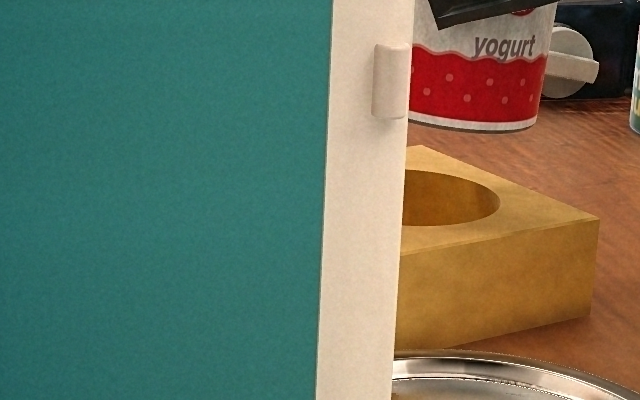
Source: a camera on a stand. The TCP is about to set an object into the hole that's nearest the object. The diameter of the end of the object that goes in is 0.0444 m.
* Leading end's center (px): [449, 110]
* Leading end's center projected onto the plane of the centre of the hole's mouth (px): [442, 200]
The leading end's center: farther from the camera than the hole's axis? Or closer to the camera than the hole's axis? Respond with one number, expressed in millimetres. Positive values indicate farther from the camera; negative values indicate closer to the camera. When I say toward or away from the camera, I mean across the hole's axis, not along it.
-2.2
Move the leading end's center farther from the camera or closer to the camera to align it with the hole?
Farther
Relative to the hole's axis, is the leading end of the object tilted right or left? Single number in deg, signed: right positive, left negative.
-5
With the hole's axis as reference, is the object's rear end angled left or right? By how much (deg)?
5 degrees right
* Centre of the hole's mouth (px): [405, 195]
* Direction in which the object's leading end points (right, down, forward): [-0.13, 0.95, 0.29]
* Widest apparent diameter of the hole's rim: 190 px
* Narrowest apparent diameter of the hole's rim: 56 px
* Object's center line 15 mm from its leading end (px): [458, 53]
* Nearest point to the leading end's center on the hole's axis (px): [410, 106]
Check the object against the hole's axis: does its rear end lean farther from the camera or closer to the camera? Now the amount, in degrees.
1 degree farther
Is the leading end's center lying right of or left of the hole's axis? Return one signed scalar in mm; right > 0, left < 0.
9.9
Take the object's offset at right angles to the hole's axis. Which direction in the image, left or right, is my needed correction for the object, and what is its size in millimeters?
Left, 9.9 mm
